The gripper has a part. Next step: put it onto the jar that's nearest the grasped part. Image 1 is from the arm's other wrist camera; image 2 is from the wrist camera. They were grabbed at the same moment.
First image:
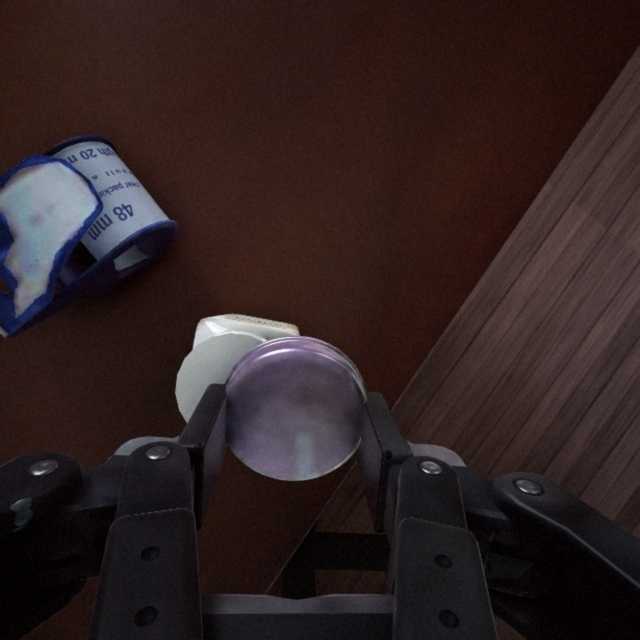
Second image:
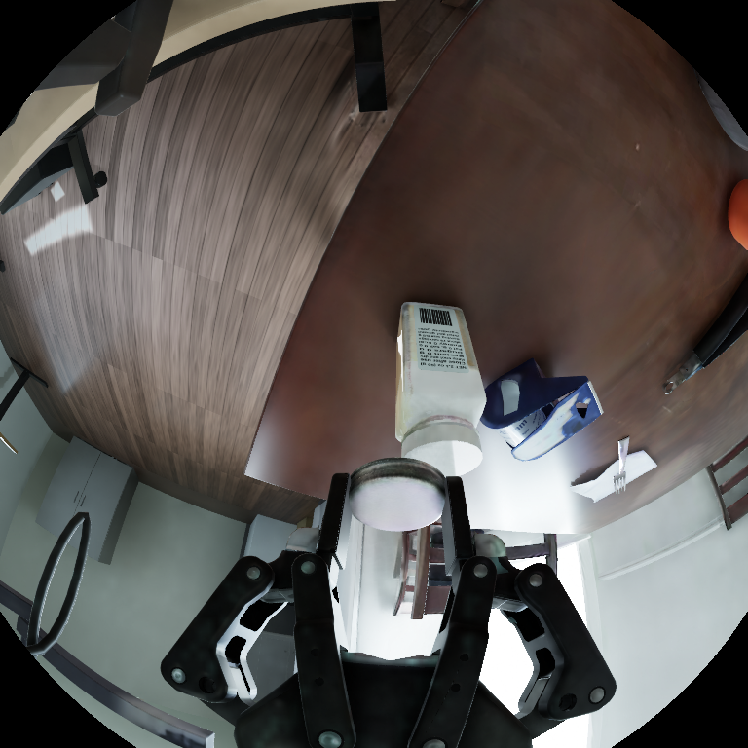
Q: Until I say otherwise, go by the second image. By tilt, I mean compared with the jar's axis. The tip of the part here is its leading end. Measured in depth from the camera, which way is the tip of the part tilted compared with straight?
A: Away from the camera
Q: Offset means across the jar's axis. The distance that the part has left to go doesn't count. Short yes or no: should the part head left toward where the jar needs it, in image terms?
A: No
